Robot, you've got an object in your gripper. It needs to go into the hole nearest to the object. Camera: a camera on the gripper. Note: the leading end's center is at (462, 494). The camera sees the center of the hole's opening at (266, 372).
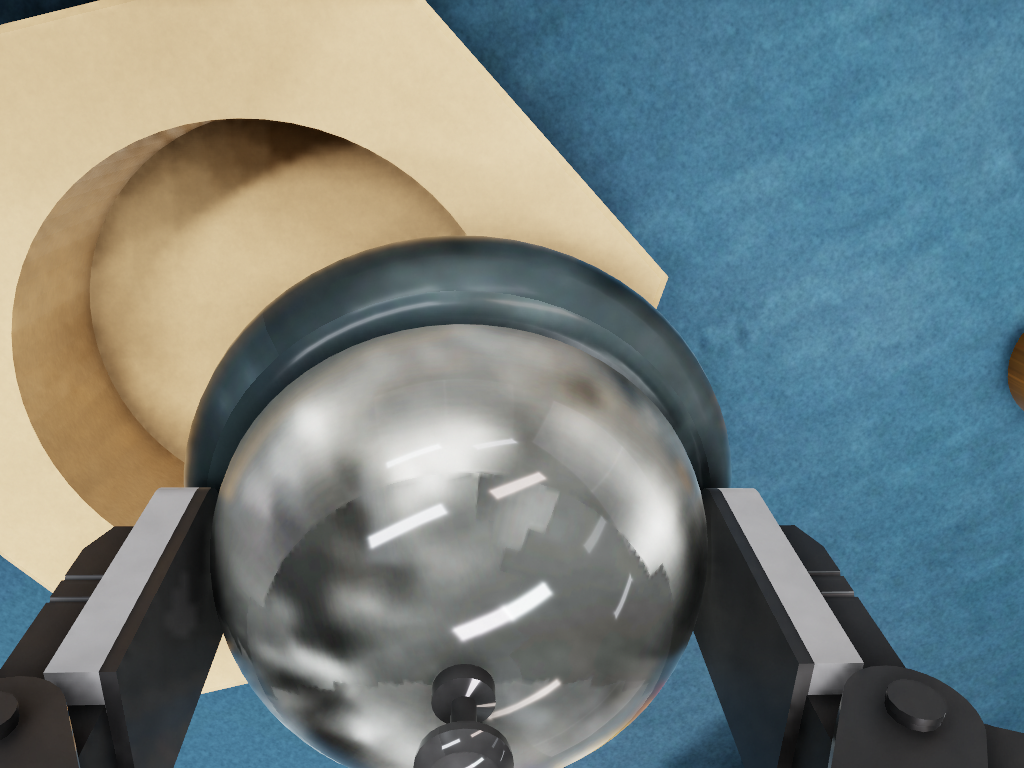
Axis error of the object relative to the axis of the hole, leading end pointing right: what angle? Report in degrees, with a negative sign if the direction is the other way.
-1.0
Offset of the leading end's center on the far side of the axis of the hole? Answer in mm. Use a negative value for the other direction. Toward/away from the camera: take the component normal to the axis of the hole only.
2.4
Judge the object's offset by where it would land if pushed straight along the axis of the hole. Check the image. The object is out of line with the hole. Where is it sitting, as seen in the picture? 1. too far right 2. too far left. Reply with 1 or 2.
1
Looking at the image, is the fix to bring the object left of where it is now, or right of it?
The fix is to bring it left.
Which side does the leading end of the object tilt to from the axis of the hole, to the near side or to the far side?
Near side
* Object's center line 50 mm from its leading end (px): (464, 753)
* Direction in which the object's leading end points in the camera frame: [-0.06, -0.41, 0.91]
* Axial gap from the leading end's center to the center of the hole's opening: 22.1 mm
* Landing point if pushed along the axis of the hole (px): (462, 437)
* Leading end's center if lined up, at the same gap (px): (235, 422)
